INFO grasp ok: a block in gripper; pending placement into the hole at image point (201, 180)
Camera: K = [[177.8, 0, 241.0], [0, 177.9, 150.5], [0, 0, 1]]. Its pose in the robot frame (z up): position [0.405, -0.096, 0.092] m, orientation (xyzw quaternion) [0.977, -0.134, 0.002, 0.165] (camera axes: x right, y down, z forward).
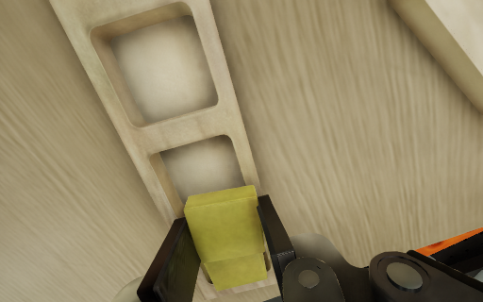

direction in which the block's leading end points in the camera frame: [-0.07, -0.32, 0.94]
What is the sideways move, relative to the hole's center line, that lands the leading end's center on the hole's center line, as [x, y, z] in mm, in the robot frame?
[-6.7, 20.6, 0.0]
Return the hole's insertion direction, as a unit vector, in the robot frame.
[0.00, 0.00, -1.00]
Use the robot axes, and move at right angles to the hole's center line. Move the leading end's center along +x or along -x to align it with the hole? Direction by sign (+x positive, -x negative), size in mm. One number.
-6.7
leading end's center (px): (227, 216)
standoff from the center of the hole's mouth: 4.2 mm
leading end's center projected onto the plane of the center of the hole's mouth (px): (227, 211)
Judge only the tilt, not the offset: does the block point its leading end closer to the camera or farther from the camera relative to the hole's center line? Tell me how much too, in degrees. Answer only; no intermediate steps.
0°
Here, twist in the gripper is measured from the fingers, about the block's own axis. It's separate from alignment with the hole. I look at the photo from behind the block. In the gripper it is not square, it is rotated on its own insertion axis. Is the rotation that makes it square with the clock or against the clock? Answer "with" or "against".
against
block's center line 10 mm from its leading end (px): (227, 231)
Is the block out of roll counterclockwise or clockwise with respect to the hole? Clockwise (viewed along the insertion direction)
clockwise
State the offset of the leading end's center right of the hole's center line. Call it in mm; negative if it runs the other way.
15.1
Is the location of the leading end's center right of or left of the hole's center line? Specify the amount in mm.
15.1 mm right
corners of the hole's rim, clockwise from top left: (146, 155), (229, 132), (250, 202), (178, 221)
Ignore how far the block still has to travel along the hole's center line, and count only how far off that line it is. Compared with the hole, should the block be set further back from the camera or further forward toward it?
Further forward
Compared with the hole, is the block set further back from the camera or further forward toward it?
Further back
